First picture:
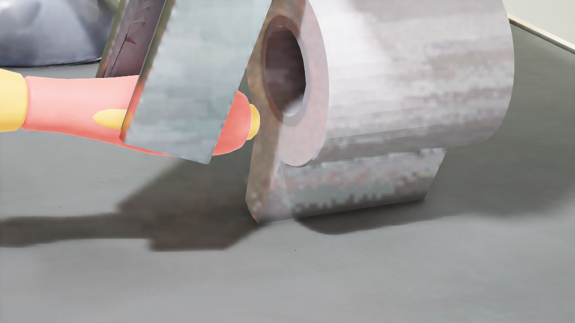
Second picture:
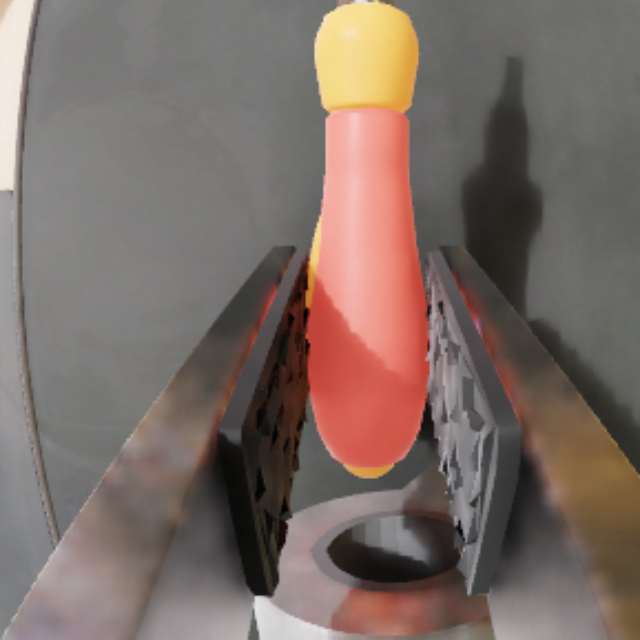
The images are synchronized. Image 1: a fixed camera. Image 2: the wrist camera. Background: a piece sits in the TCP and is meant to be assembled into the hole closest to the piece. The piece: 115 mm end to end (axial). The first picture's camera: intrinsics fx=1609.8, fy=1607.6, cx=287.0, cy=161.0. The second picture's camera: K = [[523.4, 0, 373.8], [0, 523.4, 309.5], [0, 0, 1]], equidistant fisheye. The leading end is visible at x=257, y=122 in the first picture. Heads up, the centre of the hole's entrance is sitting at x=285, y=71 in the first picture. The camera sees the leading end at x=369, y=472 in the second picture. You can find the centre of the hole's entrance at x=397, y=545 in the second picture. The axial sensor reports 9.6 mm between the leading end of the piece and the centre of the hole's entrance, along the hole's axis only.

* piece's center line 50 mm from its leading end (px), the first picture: x=72, y=106
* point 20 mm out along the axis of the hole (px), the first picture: x=215, y=79
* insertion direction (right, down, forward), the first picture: [0.90, -0.12, 0.42]
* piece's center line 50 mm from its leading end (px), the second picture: x=367, y=192
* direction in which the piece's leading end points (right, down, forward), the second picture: [0.00, 0.97, 0.23]
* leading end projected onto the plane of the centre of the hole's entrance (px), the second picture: x=372, y=518
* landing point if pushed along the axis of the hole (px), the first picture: x=290, y=118
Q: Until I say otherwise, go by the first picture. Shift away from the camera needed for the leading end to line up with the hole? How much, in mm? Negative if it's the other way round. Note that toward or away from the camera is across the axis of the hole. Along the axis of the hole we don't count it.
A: 0
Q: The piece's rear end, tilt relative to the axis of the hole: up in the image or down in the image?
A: up
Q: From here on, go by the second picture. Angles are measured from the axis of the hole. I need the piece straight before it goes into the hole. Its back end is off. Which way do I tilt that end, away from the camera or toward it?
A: Away from the camera.
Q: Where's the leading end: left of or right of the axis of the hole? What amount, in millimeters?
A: left, 4 mm
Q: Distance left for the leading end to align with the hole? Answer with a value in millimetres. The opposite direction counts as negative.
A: -4
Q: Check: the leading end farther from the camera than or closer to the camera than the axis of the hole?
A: farther
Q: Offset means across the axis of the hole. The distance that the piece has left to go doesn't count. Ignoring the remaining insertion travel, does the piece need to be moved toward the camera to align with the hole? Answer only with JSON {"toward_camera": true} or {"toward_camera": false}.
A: {"toward_camera": true}
